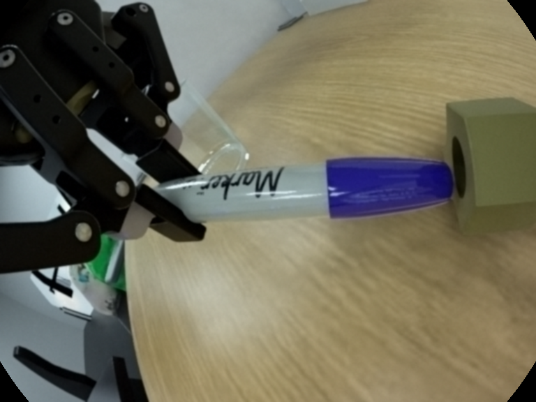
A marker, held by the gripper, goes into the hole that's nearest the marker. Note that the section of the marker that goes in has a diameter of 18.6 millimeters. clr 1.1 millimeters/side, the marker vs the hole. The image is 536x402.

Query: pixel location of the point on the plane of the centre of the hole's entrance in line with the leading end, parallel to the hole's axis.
(456, 181)

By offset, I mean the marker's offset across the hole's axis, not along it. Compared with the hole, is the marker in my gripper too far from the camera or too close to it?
It's too far from the camera.

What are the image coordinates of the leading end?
(443, 182)

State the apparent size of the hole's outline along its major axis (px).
63 px

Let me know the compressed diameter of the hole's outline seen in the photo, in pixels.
12 px

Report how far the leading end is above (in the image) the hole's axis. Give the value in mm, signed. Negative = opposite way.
-4.6

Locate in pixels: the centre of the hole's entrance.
(458, 167)

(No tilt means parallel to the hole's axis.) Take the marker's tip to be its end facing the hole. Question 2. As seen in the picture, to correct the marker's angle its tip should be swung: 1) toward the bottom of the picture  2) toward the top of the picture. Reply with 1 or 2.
2

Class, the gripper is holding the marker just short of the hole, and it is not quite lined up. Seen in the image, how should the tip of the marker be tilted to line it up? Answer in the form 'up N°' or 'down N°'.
up 2°

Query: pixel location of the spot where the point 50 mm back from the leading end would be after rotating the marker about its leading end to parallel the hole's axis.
(324, 193)

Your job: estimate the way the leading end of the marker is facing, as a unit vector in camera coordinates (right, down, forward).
[0.95, -0.06, -0.30]

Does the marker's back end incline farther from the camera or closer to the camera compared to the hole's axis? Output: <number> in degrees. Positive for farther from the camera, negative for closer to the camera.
-21

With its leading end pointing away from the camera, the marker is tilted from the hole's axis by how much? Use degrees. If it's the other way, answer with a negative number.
21

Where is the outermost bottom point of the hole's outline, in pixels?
(461, 198)
